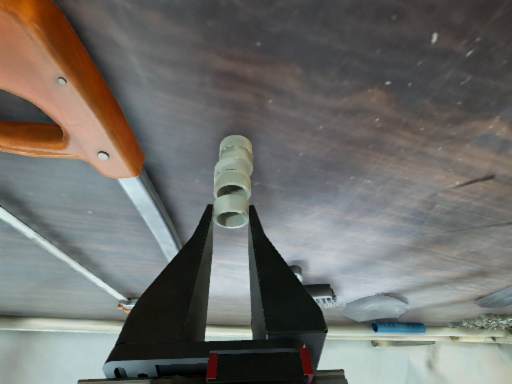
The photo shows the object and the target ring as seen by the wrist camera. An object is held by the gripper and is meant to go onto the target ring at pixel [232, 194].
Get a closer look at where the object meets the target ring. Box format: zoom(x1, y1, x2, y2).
zoom(170, 160, 270, 260)
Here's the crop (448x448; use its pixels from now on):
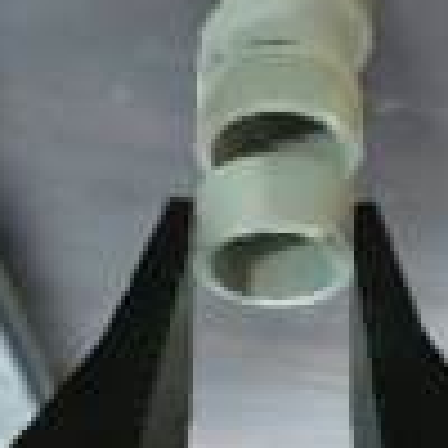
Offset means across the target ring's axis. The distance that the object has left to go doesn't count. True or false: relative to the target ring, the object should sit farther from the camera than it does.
False
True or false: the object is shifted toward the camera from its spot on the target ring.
False
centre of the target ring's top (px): [278, 155]
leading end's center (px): [277, 198]
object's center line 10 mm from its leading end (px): [275, 265]
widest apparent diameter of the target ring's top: 166 px
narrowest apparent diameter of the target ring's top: 102 px
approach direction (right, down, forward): [-0.04, -0.78, 0.63]
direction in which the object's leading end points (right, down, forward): [-0.03, -0.81, 0.58]
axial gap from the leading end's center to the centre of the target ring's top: 1 mm
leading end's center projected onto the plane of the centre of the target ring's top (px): [277, 190]
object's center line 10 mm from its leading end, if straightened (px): [276, 262]
